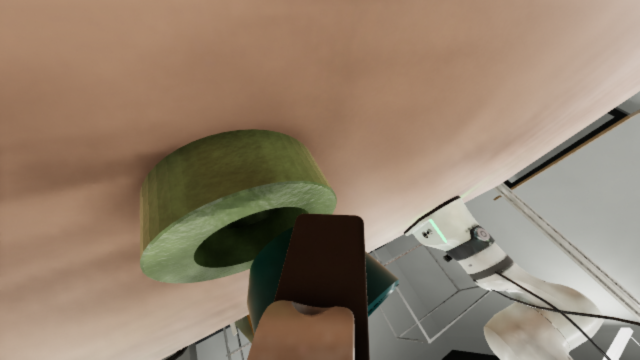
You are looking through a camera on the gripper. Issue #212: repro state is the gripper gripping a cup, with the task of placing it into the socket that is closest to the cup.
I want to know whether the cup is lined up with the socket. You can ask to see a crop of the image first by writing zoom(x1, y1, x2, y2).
zoom(160, 40, 480, 360)
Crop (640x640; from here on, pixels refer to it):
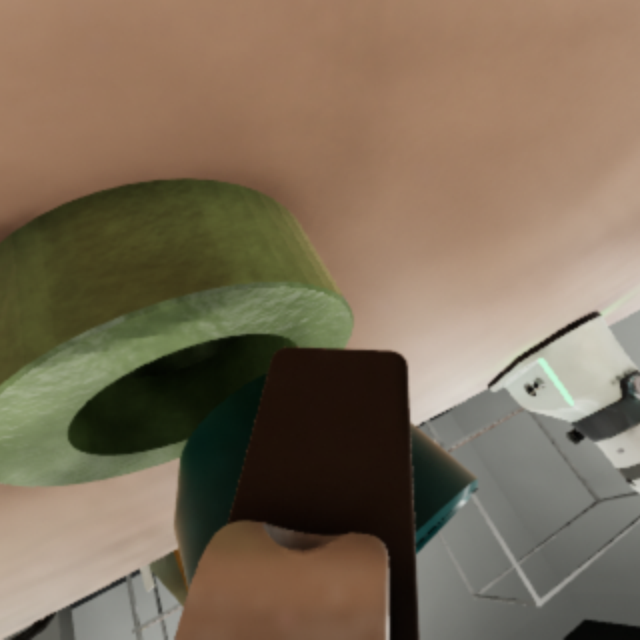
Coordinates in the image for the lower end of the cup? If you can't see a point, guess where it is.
(260, 424)
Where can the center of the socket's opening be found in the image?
(198, 399)
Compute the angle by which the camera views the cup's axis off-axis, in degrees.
66
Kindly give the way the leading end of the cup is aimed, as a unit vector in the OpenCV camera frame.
[-0.59, -0.58, 0.56]
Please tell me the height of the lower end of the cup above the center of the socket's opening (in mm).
12.5
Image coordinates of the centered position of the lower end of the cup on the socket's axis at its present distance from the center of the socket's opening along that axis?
(213, 443)
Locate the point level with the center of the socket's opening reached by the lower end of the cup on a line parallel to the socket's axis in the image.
(243, 383)
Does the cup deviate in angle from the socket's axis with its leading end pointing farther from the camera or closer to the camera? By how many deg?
10 degrees farther
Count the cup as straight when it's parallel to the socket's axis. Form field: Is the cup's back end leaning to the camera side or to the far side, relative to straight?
The back end leans 10° to the camera side.
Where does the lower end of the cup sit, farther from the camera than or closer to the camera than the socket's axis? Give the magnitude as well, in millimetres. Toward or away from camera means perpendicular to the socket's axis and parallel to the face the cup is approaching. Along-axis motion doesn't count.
2.0 mm farther
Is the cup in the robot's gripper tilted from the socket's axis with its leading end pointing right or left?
left
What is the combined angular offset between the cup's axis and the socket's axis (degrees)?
14
